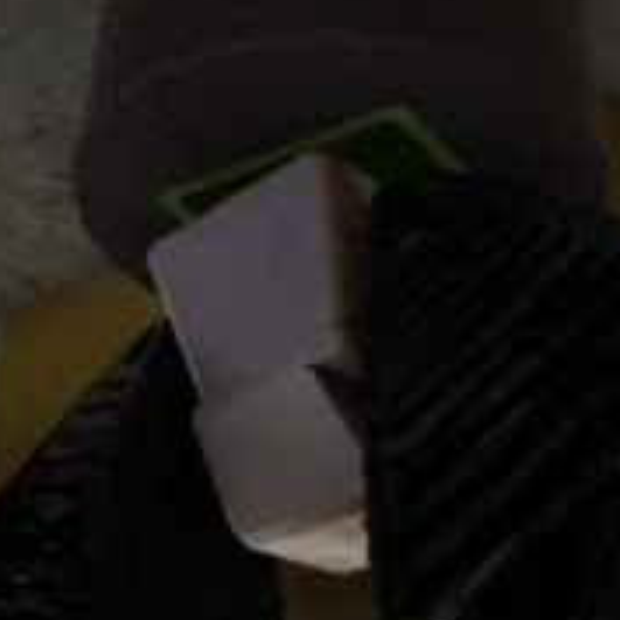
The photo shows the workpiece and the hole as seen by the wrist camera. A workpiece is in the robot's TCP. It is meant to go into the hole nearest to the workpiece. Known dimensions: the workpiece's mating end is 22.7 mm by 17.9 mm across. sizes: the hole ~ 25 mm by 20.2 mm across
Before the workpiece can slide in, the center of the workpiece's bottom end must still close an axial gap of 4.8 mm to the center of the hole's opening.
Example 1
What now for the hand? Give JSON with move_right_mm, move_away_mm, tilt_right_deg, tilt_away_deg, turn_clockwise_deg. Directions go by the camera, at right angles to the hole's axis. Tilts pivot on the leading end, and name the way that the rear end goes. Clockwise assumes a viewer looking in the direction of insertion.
{"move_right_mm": 4.2, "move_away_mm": 4.1, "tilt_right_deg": -7, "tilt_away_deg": -1, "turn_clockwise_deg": 8}
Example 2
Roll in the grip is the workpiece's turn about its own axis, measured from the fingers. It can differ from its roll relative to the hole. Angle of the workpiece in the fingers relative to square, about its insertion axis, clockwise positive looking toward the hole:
-7°
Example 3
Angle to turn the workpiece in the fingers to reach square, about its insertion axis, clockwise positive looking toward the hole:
+7°
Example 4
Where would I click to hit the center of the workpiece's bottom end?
(294, 228)
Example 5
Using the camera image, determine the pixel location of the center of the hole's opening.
(338, 210)
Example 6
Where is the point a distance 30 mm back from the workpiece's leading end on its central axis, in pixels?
(324, 536)
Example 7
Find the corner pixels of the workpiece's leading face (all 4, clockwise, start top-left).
(143, 244), (318, 139), (444, 212), (273, 302)
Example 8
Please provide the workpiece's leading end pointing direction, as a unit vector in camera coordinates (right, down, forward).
[-0.09, -0.81, 0.58]
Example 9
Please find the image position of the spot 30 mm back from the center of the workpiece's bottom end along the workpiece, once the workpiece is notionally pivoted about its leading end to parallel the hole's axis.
(281, 536)
